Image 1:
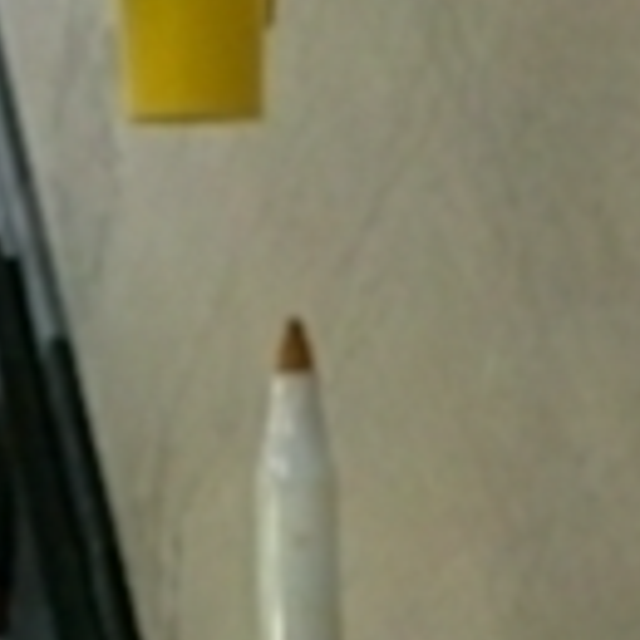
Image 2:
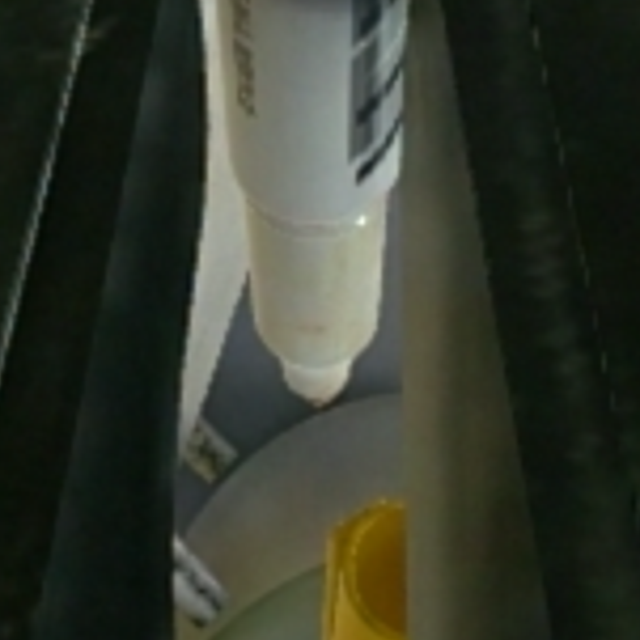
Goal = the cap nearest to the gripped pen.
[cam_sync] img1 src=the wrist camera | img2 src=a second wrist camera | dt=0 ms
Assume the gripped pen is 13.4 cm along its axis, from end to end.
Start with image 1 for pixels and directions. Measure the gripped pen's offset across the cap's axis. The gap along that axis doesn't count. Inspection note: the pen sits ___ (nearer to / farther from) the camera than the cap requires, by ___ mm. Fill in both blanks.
Farther from, 7 mm
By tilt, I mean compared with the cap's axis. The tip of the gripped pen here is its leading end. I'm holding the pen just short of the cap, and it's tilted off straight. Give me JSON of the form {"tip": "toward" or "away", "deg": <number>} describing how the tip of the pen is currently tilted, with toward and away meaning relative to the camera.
{"tip": "toward", "deg": 2}
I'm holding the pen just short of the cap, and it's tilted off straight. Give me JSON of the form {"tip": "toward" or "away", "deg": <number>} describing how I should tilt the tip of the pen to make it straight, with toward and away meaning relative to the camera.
{"tip": "away", "deg": 2}
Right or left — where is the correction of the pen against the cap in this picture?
Left
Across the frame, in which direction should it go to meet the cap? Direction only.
left
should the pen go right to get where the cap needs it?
no
